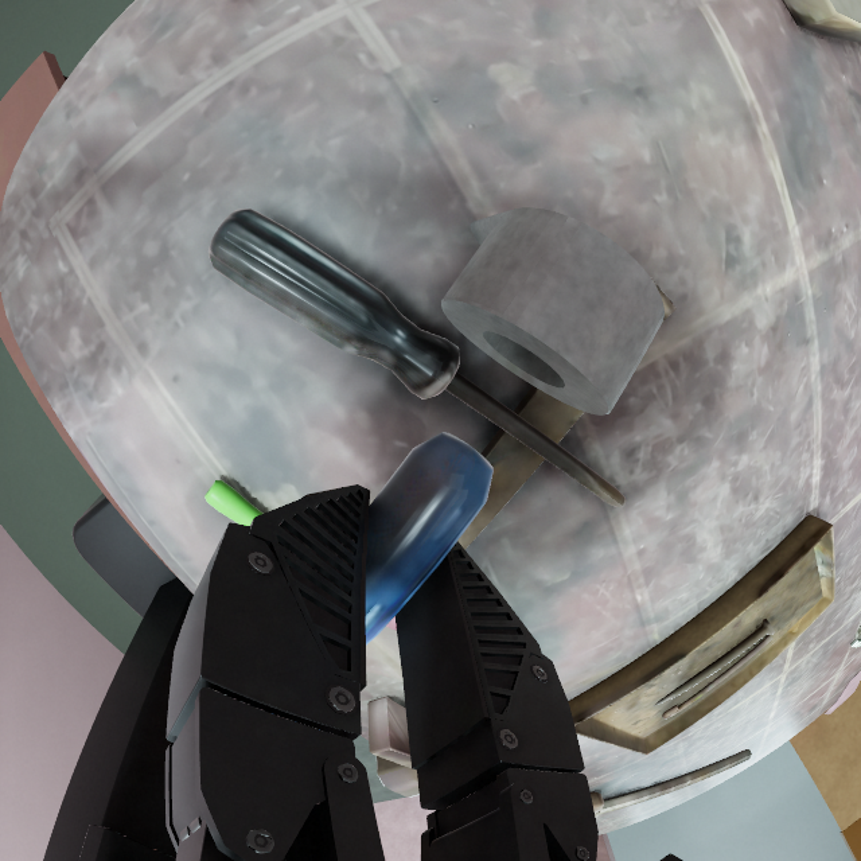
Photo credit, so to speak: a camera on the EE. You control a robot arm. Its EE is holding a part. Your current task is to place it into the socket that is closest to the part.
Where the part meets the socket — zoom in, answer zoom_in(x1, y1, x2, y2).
zoom_in(210, 240, 680, 710)
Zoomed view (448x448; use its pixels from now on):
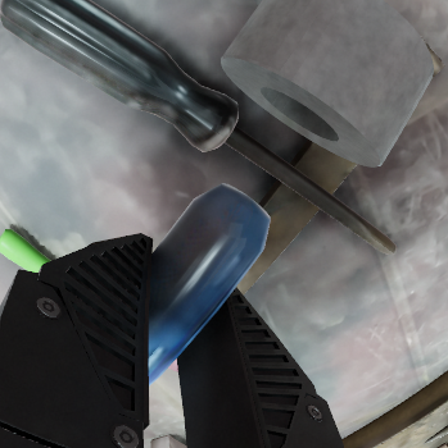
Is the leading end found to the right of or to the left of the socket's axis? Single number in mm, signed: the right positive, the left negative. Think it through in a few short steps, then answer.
Leading end at x=249, y=197, socket at x=299, y=114
Gap along the axis ≈ 26.0 mm
Pushed straight in, it lands at x=303, y=115
Its miss has a component of 4.2 px to the right
Scale that way ≈ 3.73 px/mm
Offset = 4.2 / 3.73 = 1.1 mm
Answer: 1.1
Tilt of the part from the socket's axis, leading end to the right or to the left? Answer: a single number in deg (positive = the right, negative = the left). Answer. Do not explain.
3
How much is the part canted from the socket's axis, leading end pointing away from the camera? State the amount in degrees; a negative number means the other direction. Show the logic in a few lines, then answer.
If it were straight, the part would be seen about 91° from end-on
It's seen about 100° from end-on
Its tail end leans 100 - 91 = 9° further from the camera, so its leading end points nearer to the camera
Answer: -9
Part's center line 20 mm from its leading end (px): x=205, y=254
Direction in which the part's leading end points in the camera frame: [0.58, -0.79, -0.20]
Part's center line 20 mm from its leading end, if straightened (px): x=207, y=259
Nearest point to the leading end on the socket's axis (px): x=246, y=194
